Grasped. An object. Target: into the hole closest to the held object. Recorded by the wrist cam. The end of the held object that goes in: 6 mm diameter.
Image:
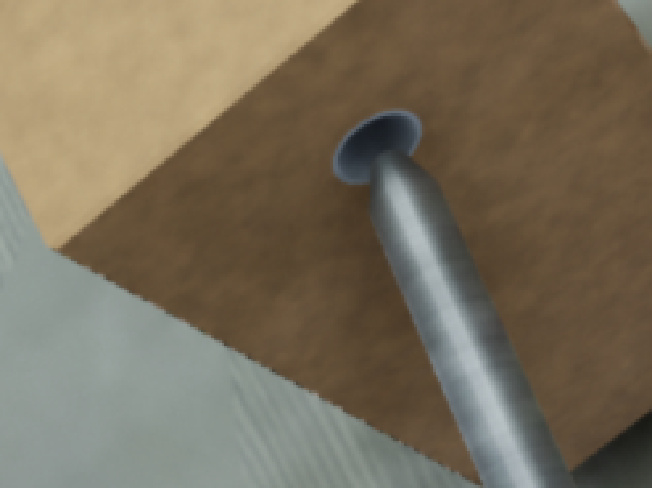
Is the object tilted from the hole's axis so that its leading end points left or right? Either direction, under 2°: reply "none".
Right

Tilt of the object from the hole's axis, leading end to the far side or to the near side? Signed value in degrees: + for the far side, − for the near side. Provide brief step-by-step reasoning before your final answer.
If it were straight, the object would be seen about 55° from end-on
It's seen about 61° from end-on
Its rear end leans 61 - 55 = 6° to the far side, so its leading end points to the near side
So: -6

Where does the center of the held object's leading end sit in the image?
(386, 158)

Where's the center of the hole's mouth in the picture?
(377, 147)

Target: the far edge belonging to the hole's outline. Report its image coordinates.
(391, 168)

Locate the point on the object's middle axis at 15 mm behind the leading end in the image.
(457, 319)

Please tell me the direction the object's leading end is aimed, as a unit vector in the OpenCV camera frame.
[-0.36, -0.82, 0.44]

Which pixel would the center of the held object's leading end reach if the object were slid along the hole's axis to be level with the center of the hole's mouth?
(379, 148)

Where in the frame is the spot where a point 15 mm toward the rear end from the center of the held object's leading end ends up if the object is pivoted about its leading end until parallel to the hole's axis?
(479, 297)

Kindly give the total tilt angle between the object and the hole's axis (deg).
10°

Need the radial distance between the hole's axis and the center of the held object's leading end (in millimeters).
0.3 mm
